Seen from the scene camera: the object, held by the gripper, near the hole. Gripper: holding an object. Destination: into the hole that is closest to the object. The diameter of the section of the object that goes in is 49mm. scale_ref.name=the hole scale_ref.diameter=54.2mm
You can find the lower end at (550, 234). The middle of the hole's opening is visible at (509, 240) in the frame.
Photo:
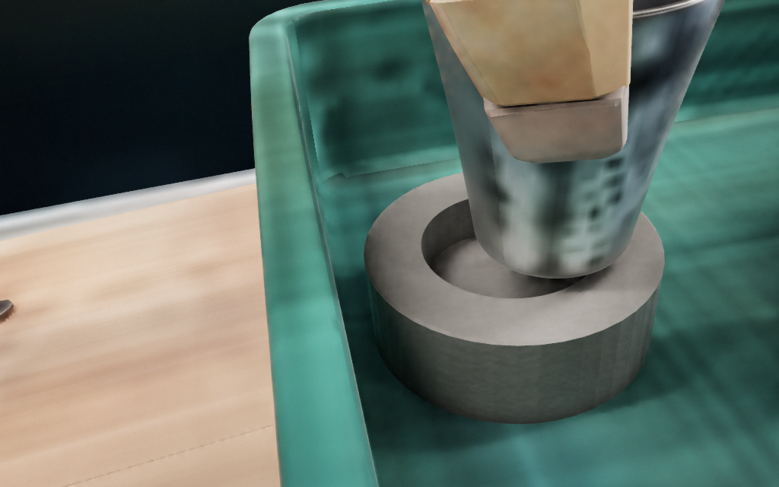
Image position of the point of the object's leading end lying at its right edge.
(627, 237)

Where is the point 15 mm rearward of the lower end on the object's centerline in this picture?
(553, 191)

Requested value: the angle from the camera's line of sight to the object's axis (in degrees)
54

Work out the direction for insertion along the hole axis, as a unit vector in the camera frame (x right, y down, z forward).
[0.08, 0.81, 0.59]

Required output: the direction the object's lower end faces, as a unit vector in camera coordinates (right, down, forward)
[0.08, 0.80, 0.60]

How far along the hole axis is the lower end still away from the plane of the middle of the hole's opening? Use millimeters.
4.6 mm

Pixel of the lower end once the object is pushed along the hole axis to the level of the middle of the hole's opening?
(549, 246)

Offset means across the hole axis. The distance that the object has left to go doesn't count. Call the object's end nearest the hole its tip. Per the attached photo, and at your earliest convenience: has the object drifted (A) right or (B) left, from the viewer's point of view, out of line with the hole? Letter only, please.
A

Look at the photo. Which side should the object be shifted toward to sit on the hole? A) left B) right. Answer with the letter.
A

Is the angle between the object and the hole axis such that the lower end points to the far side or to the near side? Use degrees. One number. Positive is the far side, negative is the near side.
1

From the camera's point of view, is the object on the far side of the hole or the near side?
The near side

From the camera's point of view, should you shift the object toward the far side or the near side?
The far side
